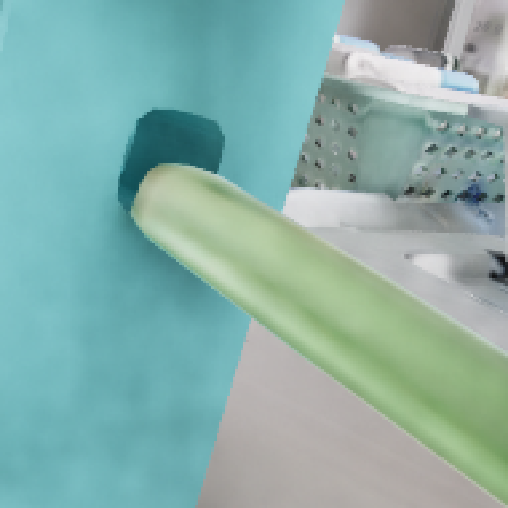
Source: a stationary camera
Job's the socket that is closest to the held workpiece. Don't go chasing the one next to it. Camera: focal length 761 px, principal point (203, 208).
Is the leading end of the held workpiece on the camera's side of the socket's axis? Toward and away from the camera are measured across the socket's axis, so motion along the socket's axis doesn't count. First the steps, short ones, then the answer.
Leading end at (162, 190), socket at (174, 165)
Gap along the axis ≈ 3.3 mm
Pushed straight in, it lands at (144, 183)
Its miss has a component of 21.0 px towards the camera
Scale that way ≈ 5.05 px/mm
Offset = 21.0 / 5.05 = 4.2 mm
So: yes

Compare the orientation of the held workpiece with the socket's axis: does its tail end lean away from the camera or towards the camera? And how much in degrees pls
away, 7°

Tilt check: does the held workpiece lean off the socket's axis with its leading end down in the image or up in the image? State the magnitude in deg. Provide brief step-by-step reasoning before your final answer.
Leading end at (162, 190)
30 mm back along its center line: (353, 320)
If it were straight, that would be at (361, 272)
The difference has a component of 49.3 px down in the image
At about 9.38 px/mm, that's 49.3 / 9.38 = 5.3 mm
Its tail end leans asin(5.3 / 30) = 10° that way, so its leading end points up in the image
So: up, 10°

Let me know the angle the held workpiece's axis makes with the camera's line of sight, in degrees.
57°

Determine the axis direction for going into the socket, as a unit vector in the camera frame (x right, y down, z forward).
[-0.73, -0.30, 0.62]

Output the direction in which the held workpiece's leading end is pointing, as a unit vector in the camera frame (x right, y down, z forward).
[-0.72, -0.48, 0.50]

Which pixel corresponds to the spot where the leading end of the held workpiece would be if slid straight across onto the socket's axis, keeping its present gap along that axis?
(191, 172)
